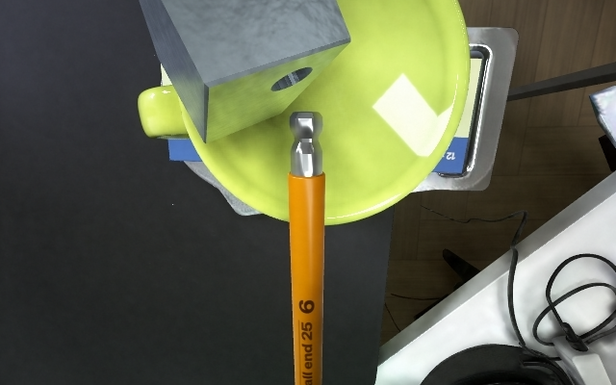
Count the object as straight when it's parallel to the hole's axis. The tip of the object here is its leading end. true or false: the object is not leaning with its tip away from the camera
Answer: true
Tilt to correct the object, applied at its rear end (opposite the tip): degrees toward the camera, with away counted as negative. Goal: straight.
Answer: 7°
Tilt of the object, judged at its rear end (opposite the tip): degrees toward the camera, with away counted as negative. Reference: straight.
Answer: -7°
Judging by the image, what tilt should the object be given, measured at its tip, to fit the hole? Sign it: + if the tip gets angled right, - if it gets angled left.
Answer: -25°
